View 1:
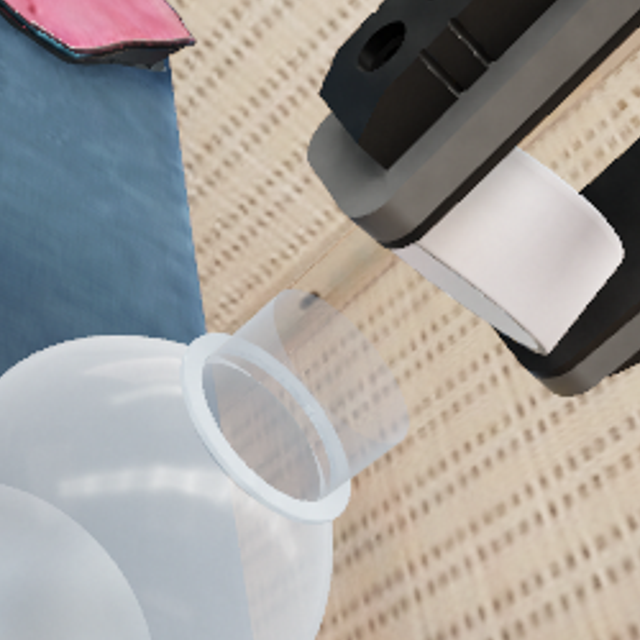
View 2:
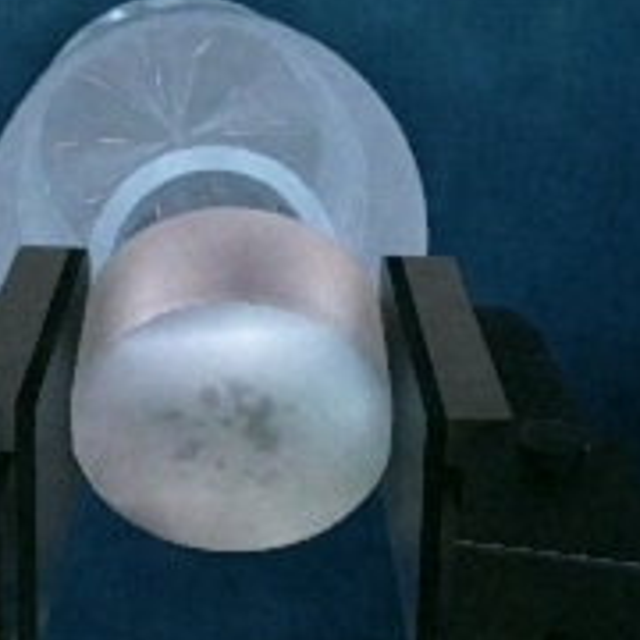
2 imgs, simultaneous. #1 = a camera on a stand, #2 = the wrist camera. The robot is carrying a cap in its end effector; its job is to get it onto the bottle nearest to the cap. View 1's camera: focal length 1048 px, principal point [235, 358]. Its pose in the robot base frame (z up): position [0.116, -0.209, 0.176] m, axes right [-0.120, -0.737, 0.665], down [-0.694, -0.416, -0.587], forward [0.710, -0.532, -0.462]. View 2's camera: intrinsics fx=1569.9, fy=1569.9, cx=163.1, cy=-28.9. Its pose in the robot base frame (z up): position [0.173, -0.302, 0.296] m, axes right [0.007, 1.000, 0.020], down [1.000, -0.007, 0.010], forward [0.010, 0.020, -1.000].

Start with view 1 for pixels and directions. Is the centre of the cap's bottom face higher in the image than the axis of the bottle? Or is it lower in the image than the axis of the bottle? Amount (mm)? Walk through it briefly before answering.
Leading end at [445, 281], bottle at [271, 422]
Gap along the axis ≈ 31.6 mm
Pushed straight on, it lands at [270, 424]
Its miss has a component of 1.2 px toward the bottom of the picture
Scale that way ≈ 7.32 px/mm
Offset = 1.2 / 7.32 = 0.2 mm
=> lower, 0.2 mm
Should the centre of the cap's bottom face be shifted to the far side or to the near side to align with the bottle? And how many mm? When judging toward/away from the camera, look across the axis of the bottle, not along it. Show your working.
Leading end at [445, 281], bottle at [271, 422]
Gap along the axis ≈ 31.6 mm
Pushed straight on, it lands at [270, 424]
Its miss has a component of 2.2 px to the near side
Scale that way ≈ 3.46 px/mm
Offset = 2.2 / 3.46 = 0.6 mm
=> far side, 0.6 mm
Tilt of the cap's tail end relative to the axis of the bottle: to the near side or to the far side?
far side
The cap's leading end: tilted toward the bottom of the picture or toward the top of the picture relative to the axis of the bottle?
down
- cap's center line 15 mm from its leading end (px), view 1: [522, 182]
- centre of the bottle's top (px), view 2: [213, 273]
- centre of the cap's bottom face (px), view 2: [232, 331]
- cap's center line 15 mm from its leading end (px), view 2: [230, 435]
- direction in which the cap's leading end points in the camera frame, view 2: [0.05, -0.43, 0.90]
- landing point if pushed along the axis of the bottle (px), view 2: [215, 269]
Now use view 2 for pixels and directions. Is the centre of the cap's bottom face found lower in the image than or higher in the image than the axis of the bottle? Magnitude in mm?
higher, 0.6 mm
